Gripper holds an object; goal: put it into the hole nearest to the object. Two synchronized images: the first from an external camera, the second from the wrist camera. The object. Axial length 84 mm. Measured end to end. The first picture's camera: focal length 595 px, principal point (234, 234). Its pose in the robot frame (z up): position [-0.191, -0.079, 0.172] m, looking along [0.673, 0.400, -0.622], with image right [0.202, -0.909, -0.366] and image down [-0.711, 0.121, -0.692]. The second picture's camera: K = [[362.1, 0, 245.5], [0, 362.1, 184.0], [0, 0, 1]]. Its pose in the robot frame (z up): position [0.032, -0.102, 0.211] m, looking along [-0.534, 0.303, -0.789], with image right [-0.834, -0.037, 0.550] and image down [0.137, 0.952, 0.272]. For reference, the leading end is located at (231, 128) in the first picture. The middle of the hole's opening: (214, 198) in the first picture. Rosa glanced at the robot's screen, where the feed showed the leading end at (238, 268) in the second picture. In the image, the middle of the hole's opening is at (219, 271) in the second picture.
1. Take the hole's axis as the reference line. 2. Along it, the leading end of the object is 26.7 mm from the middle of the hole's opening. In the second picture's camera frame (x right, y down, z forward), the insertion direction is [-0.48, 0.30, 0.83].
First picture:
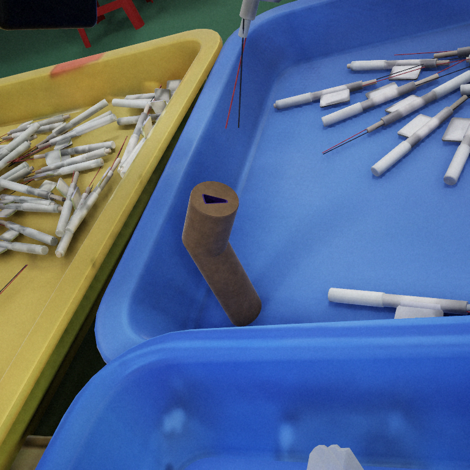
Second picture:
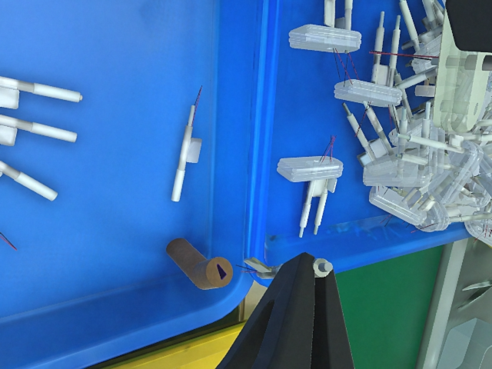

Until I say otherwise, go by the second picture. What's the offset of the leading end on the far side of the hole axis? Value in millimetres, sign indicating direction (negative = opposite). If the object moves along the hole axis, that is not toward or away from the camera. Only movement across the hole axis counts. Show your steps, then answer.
The second picture: leading end at (238, 268), hole at (219, 271)
The first picture: leading end at (231, 128), hole at (214, 198)
Let g be the gap along the axis, d the offset away from the second picture's camera, and s the offset downward in the second picture
s ≈ 0.4 mm
In the second picture it looks 8.8 mm out along the axis: 0.43 g + 0.9 d = 8.8
In the first picture it looks 21.1 mm out along the axis: 0.71 g - 0.7 d + 0.09 s = 21.1
Solving: g = 26.7 mm, d = -3.0 mm
Answer: -3.0
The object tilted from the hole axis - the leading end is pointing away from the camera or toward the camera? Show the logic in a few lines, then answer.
Leading end at (238, 268)
50 mm back along its center line: (276, 262)
If it were straight, that would be at (302, 253)
The difference has a component of 25.4 px toward the camera
At about 2.3 px/mm, that's 25.4 / 2.3 = 11.0 mm
Its back end leans asin(11.0 / 50) = 13° that way, so its leading end points away from the camera
Answer: away
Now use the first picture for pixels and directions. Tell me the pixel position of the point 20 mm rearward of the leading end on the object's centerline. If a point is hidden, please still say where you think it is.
(248, 64)
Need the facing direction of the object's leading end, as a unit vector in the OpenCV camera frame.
[-0.23, 0.79, 0.57]
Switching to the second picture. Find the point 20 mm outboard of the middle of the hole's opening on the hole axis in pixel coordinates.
(236, 267)
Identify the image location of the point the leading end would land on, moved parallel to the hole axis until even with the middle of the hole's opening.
(215, 273)
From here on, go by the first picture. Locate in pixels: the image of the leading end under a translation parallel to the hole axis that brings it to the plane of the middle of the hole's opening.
(216, 192)
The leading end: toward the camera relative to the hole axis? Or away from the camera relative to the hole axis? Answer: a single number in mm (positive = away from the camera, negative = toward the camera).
3.0
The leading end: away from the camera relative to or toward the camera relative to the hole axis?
away
